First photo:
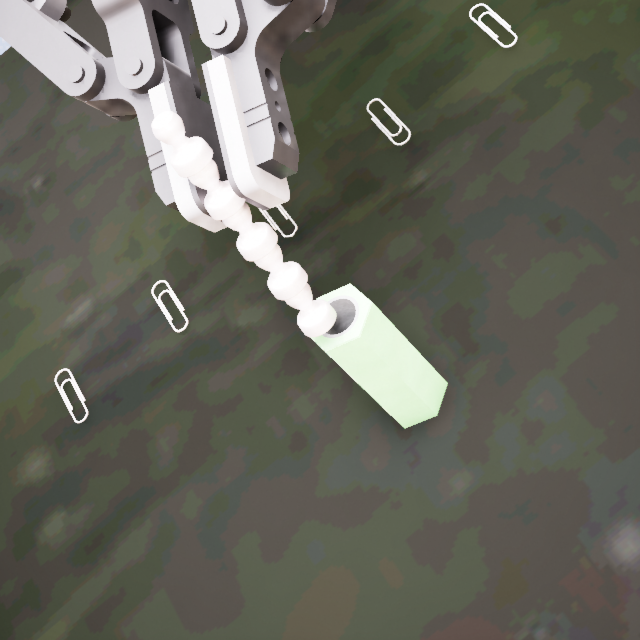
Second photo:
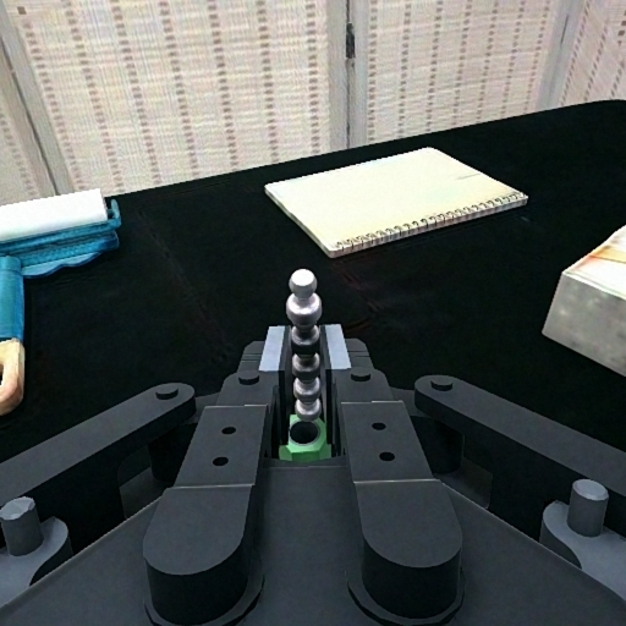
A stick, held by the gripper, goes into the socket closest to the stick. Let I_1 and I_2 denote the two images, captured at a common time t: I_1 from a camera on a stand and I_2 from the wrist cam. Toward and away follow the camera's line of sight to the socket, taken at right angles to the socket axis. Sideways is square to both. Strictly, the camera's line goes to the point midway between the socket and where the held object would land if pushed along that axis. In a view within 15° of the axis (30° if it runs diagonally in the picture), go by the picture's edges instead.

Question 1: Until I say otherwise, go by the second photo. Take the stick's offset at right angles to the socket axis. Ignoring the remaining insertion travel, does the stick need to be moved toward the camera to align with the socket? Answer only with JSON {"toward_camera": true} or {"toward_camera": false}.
{"toward_camera": true}

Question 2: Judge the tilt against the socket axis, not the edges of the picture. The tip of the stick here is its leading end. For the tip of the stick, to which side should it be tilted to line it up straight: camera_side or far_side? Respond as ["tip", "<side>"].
["tip", "camera_side"]

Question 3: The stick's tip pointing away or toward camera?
away

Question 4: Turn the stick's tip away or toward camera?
toward

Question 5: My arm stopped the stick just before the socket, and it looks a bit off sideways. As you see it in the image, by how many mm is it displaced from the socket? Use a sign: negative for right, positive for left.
-2 mm
